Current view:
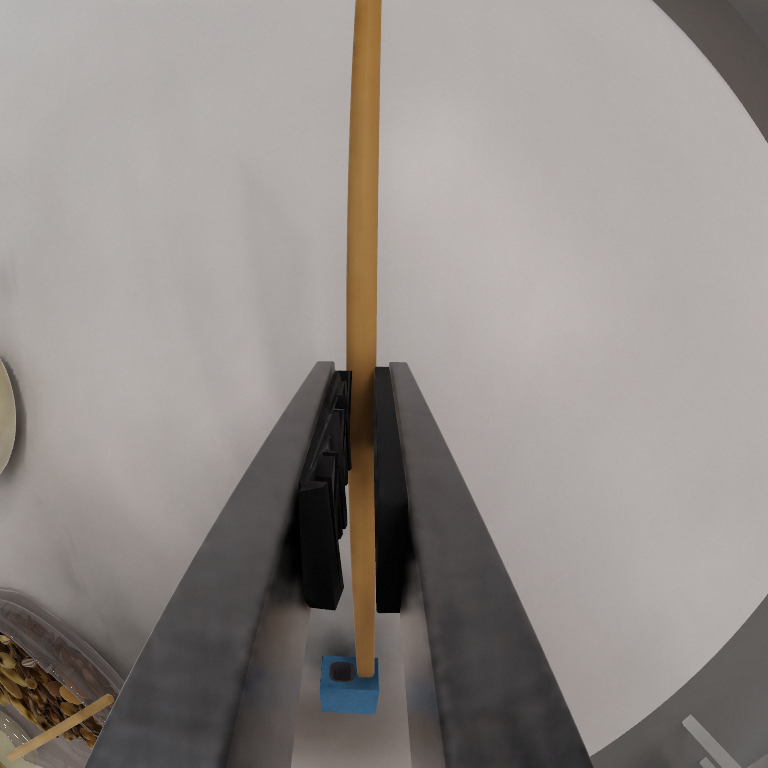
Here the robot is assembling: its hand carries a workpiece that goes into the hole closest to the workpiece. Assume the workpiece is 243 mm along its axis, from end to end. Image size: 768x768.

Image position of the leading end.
x=365, y=671

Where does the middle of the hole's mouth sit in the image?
x=341, y=671

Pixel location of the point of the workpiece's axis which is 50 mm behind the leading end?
x=363, y=604

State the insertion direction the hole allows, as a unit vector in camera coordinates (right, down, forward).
[-0.08, 0.95, 0.29]

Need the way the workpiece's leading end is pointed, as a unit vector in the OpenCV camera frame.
[-0.02, 0.93, 0.37]

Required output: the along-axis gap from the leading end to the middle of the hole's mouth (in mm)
1 mm

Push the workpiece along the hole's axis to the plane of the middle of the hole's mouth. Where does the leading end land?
x=365, y=672

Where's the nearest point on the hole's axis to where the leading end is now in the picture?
x=341, y=670

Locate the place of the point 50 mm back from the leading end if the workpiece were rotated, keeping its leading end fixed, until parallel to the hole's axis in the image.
x=373, y=595

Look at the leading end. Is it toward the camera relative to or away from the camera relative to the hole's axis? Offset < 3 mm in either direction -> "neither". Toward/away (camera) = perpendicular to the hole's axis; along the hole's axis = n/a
neither

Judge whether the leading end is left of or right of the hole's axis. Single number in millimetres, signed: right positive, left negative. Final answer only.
+10

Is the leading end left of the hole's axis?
No

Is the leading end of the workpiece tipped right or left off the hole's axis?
Right

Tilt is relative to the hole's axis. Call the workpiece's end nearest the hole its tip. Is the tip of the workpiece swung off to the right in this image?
Yes.

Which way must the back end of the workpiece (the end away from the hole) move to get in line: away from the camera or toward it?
Away from the camera

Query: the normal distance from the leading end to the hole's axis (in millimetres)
10 mm
